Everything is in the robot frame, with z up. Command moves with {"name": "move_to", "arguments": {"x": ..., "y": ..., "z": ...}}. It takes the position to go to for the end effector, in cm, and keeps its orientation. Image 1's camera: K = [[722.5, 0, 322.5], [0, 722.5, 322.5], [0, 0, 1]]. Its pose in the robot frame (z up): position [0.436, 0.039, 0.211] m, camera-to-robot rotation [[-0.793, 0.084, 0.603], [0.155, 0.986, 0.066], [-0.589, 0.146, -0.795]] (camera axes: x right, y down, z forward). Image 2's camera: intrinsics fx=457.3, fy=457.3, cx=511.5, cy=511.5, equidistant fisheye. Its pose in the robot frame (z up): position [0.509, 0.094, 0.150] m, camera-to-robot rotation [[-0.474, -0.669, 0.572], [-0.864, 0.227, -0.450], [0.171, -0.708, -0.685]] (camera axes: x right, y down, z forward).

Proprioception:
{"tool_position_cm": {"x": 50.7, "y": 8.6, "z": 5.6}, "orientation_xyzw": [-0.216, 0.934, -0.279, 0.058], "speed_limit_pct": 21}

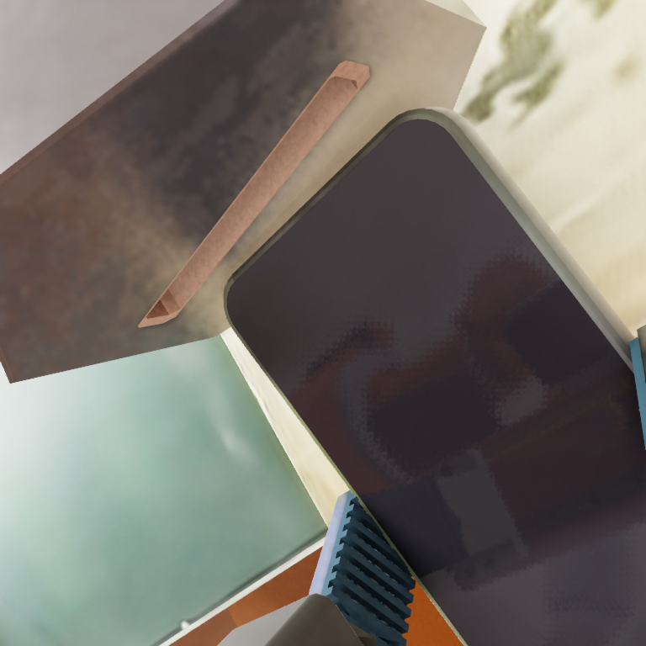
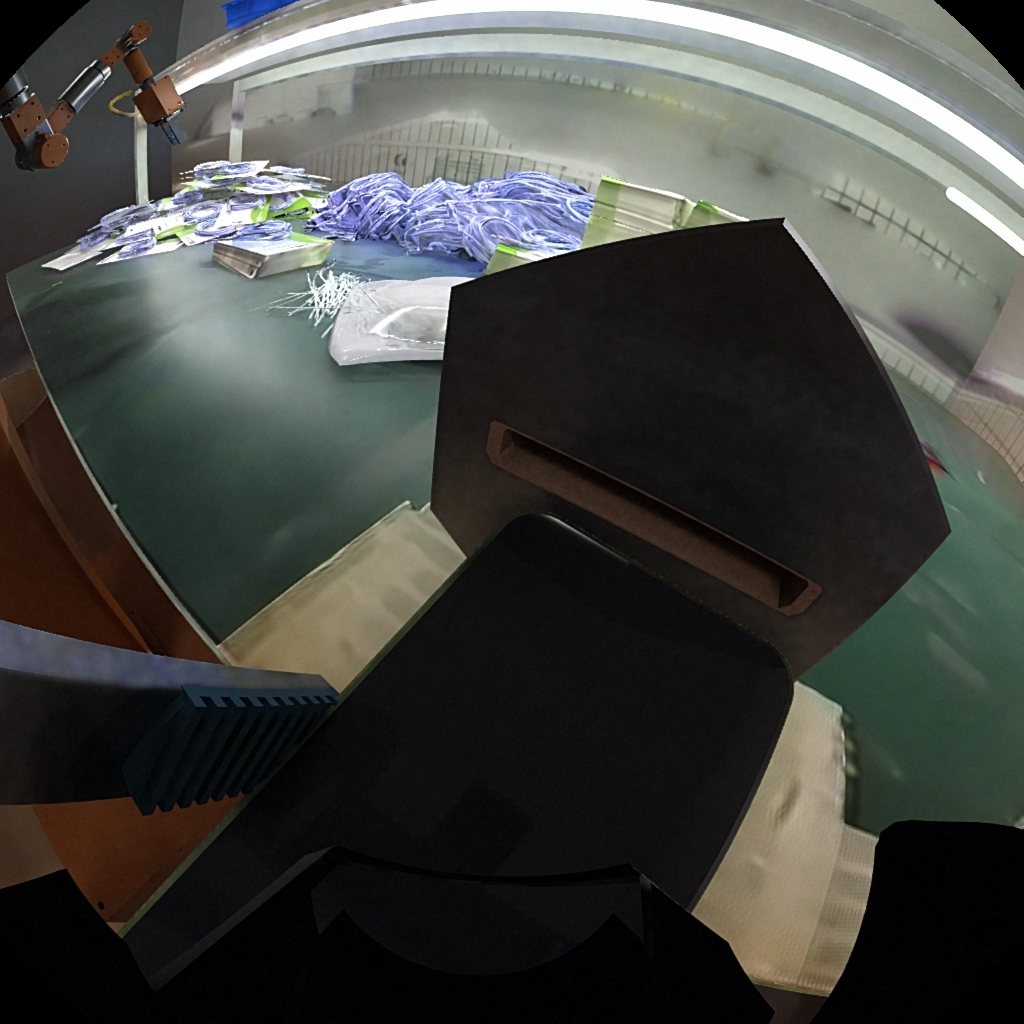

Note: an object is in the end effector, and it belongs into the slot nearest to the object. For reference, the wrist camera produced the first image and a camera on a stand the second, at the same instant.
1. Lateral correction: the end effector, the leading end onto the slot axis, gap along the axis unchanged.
{"name": "move_to", "arguments": {"x": 51.5, "y": 9.1, "z": 6.8}}
